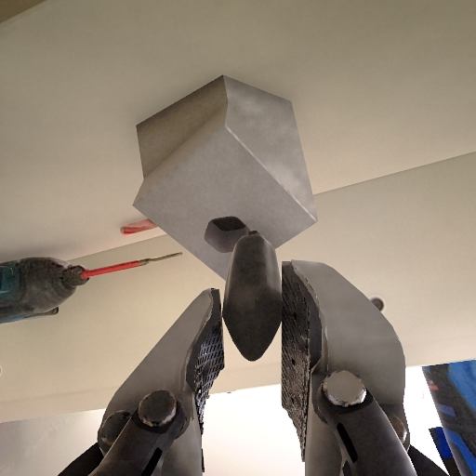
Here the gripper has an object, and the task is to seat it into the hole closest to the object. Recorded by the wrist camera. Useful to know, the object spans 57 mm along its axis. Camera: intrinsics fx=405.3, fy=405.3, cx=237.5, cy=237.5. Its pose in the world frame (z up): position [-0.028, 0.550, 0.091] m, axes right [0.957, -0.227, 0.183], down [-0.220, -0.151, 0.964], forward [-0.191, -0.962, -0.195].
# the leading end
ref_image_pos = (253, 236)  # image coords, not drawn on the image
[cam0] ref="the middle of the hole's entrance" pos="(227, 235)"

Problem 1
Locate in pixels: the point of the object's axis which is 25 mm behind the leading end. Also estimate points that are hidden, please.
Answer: (253, 279)
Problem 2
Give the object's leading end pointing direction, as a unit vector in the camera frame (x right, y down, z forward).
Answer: [0.04, -0.60, 0.80]
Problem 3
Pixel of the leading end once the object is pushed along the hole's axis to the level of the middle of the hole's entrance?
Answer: (253, 229)
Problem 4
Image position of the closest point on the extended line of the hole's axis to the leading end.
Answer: (226, 241)
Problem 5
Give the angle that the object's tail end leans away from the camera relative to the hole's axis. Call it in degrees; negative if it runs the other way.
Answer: -1
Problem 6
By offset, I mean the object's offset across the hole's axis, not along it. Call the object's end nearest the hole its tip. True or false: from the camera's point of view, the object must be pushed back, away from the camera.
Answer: True
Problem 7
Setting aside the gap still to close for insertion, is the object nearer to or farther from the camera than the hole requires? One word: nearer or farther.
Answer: nearer
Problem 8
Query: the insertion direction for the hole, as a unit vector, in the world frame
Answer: [0.02, -0.68, -0.74]
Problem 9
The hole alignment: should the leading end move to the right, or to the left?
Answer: Left
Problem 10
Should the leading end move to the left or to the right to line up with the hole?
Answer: Left
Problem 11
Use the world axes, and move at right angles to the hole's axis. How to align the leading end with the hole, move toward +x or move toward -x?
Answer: -x
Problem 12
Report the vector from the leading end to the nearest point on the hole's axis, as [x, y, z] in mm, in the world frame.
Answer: [-11.1, -0.2, -0.2]
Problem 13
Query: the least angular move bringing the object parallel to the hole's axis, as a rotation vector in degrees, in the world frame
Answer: [1, 0, 0]
